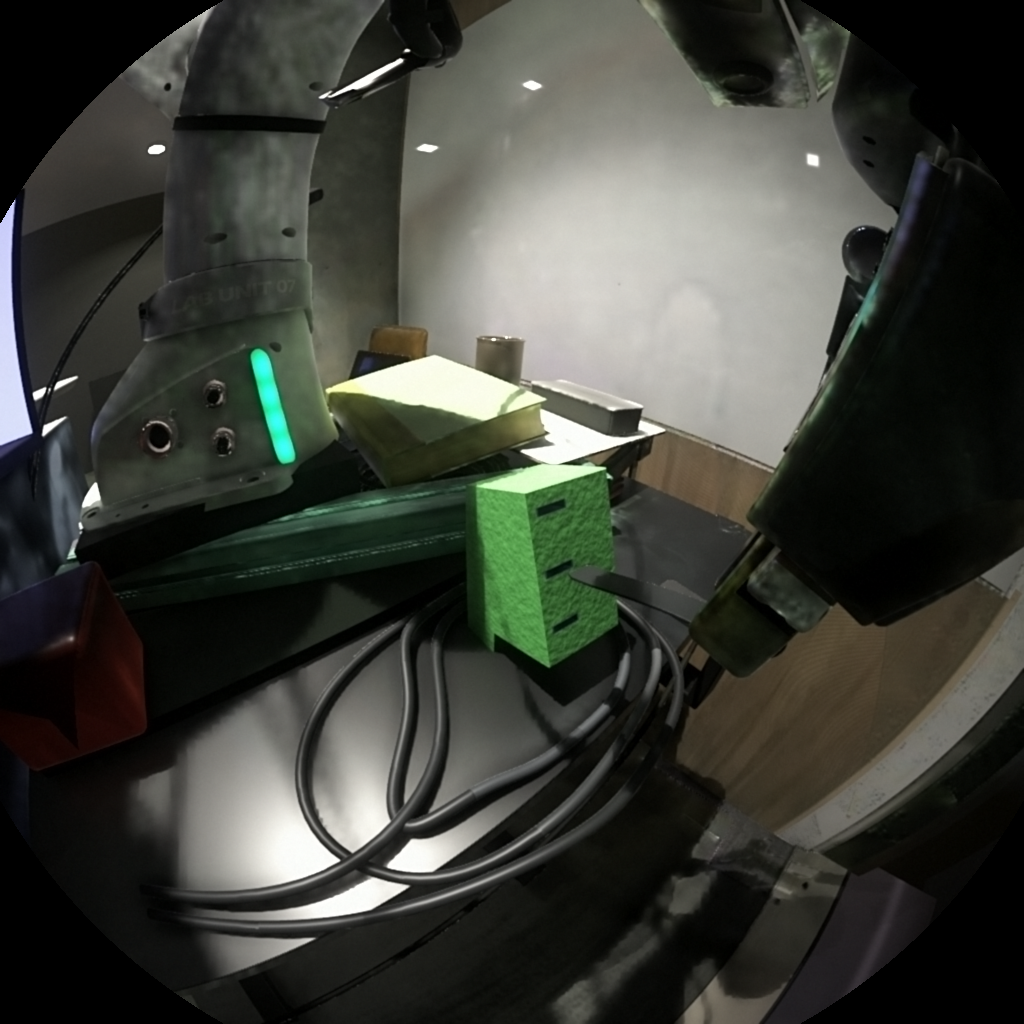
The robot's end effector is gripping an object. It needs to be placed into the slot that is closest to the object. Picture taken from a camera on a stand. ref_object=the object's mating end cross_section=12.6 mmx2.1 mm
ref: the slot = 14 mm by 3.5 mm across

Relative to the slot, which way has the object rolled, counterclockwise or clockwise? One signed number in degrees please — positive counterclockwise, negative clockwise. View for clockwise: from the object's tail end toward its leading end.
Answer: -2
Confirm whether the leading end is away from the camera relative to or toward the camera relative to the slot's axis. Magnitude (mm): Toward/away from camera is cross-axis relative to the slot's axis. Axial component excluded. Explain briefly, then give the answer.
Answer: Leading end at [577, 570], slot at [559, 569]
Gap along the axis ≈ 13.5 mm
Pushed straight in, it lands at [554, 562]
Its miss has a component of 6.6 px toward the camera
Scale that way ≈ 1.73 px/mm
Offset = 6.6 / 1.73 = 3.8 mm
=> toward, 3.8 mm
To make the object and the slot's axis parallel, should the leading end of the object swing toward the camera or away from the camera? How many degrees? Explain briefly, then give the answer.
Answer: If it were straight, the object would be seen about 47° from end-on
It's seen about 49° from end-on
Its tail end leans 49 - 47 = 2° away from the camera, so its leading end points toward the camera
=> away, 2°
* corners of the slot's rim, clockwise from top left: [546, 571], [571, 559], [571, 567], [547, 578]
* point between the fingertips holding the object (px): [727, 623]
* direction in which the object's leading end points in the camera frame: [-0.58, -0.18, 0.79]
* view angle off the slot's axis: 45°
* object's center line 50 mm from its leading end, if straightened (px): [689, 605]
